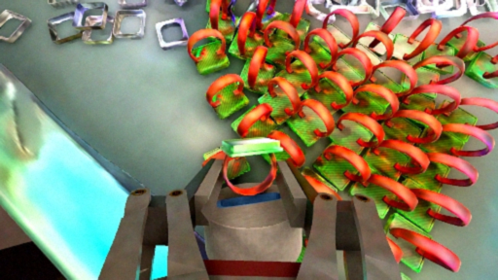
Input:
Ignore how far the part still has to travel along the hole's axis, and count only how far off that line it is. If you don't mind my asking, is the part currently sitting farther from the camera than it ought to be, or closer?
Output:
farther
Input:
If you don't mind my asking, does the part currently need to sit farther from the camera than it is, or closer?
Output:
closer
